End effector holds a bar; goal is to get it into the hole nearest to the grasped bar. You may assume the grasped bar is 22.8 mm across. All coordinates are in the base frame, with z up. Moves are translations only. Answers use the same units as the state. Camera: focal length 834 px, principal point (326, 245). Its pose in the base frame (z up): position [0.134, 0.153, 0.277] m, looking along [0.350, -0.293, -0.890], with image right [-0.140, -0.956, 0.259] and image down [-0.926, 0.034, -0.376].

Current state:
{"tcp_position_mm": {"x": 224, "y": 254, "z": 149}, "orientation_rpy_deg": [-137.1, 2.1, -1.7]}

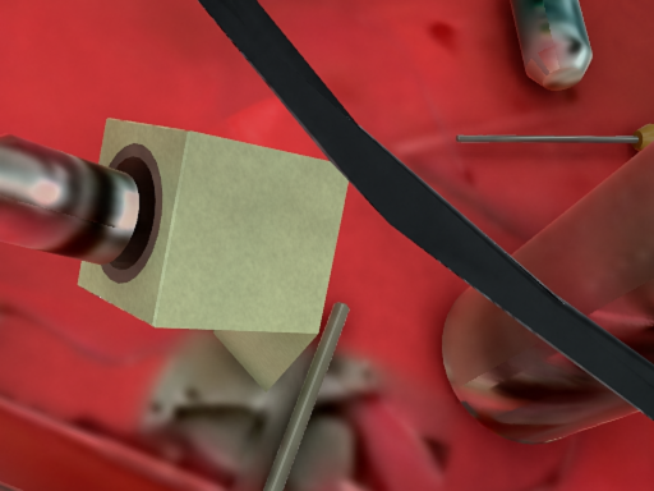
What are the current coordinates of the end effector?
{"x": 224, "y": 254, "z": 149}

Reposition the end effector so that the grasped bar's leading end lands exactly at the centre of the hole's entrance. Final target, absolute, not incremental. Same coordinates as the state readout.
{"x": 226, "y": 250, "z": 148}

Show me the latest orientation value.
[-137.1, 2.1, -1.7]
